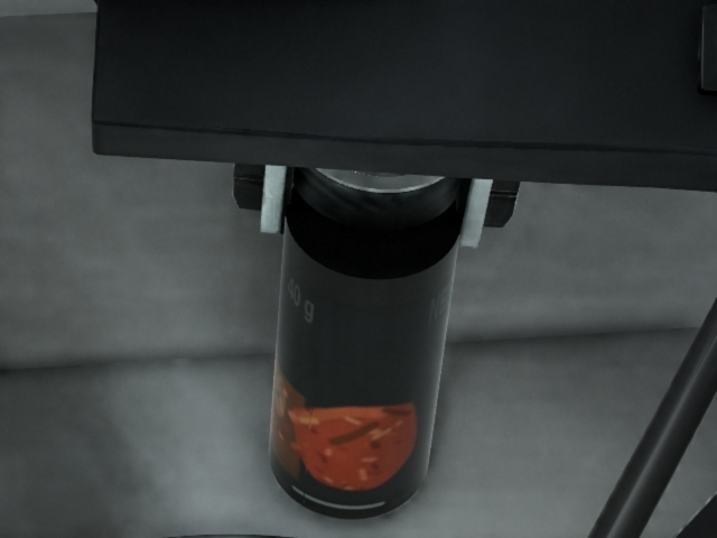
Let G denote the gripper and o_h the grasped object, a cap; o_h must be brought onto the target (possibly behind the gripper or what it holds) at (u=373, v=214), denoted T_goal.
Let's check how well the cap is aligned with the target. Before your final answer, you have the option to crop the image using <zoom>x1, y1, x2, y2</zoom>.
<zoom>240, 50, 560, 370</zoom>
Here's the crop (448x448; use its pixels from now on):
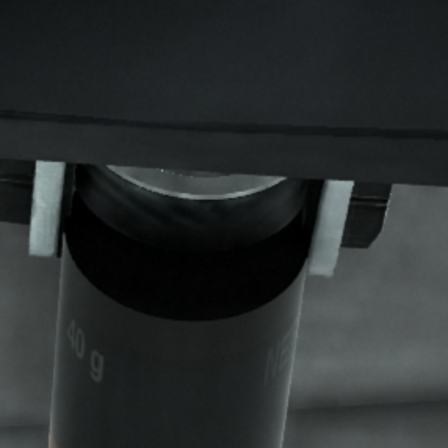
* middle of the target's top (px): (187, 230)
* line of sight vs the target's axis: 44 degrees
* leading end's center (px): (190, 164)
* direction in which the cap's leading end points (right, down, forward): [-0.08, 0.68, 0.73]
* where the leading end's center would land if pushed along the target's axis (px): (189, 179)
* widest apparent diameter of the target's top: 247 px
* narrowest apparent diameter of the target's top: 178 px
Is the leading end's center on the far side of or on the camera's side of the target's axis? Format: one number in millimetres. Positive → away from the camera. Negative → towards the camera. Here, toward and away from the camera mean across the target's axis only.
12
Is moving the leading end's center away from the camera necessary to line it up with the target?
no
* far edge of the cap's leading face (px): (199, 79)
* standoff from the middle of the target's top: 4 mm
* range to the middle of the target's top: 65.1 cm
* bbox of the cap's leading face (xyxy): [68, 79, 312, 252]
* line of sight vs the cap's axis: 46 degrees
